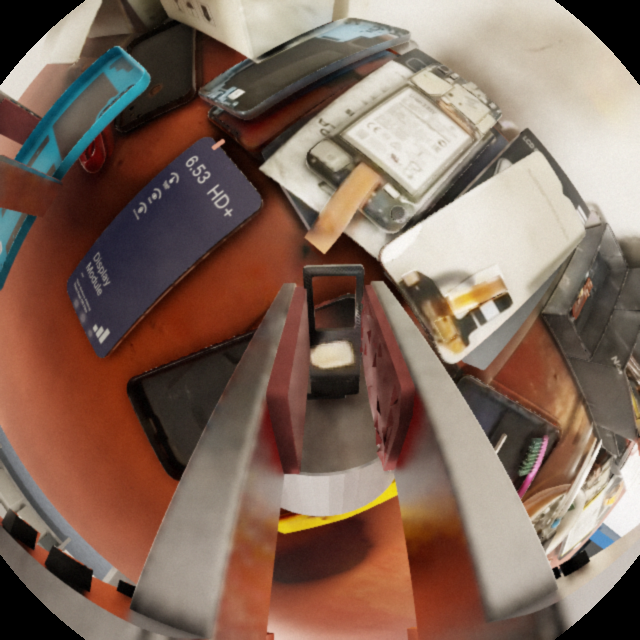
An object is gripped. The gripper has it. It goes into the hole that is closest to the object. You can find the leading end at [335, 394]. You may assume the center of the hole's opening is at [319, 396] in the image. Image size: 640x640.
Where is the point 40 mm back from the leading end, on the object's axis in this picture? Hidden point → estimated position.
[332, 282]
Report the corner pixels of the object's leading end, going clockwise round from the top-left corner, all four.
[311, 394], [358, 392], [358, 395], [311, 397]
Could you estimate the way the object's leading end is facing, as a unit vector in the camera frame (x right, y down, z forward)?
[0.05, 0.88, 0.47]
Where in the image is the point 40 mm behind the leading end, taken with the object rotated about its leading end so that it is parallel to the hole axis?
[334, 279]
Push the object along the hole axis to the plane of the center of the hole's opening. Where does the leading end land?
[335, 397]
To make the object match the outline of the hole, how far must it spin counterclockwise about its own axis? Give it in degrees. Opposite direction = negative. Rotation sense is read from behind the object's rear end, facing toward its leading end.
+0.6
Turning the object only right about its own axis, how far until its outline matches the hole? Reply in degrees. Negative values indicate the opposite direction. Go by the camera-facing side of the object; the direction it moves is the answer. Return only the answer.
+0.6
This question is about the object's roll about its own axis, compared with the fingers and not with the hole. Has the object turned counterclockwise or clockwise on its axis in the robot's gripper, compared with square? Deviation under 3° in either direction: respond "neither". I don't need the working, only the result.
neither
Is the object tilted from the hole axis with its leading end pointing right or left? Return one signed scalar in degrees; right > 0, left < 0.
+0.8
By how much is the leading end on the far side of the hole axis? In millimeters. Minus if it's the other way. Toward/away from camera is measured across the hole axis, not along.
-1
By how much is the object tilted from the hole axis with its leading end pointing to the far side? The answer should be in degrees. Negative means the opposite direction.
+3.6
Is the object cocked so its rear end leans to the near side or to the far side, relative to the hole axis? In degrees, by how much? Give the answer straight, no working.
Near side, 3.6°
